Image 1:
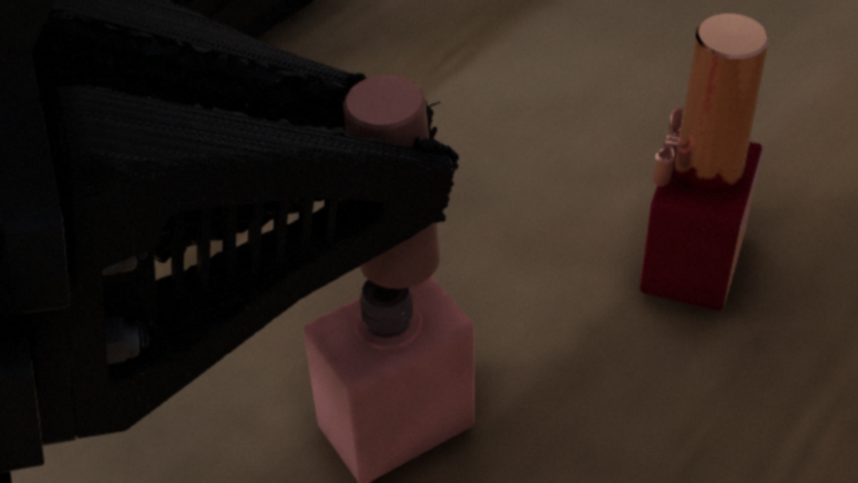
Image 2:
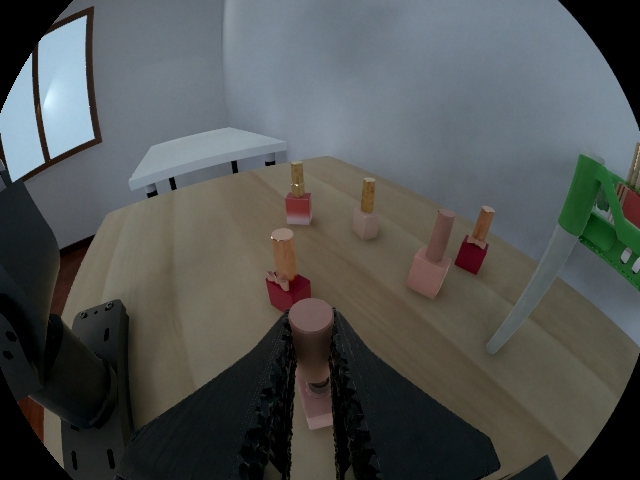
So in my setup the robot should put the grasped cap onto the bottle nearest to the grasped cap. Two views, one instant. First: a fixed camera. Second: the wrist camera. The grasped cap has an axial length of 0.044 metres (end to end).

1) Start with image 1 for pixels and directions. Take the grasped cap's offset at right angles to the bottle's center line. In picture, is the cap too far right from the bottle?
Yes
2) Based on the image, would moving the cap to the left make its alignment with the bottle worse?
No
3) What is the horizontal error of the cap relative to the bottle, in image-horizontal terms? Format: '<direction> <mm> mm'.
right 3.4 mm
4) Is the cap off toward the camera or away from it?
away
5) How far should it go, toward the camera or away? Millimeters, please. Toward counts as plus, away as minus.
+3.4 mm
